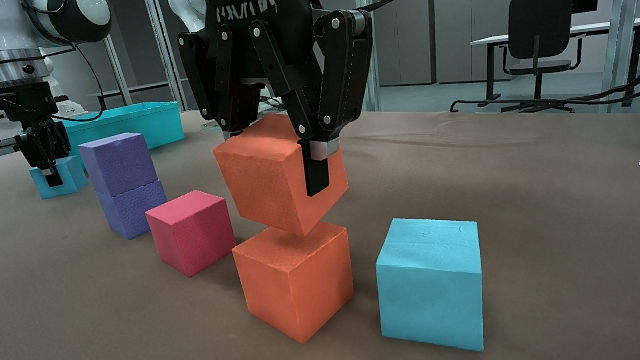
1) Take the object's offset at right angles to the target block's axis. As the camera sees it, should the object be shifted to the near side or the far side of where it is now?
the near side
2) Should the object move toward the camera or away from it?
toward
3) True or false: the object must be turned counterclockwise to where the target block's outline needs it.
False
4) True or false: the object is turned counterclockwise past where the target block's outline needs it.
True
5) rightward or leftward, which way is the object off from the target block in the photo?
rightward
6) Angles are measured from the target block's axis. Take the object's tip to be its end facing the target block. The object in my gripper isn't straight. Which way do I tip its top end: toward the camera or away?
Away from the camera.
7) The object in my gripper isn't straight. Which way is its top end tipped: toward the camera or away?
Toward the camera.
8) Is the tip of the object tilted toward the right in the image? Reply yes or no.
yes
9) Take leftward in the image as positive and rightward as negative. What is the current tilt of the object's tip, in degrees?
-4°
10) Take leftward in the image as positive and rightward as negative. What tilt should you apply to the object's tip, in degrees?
4°
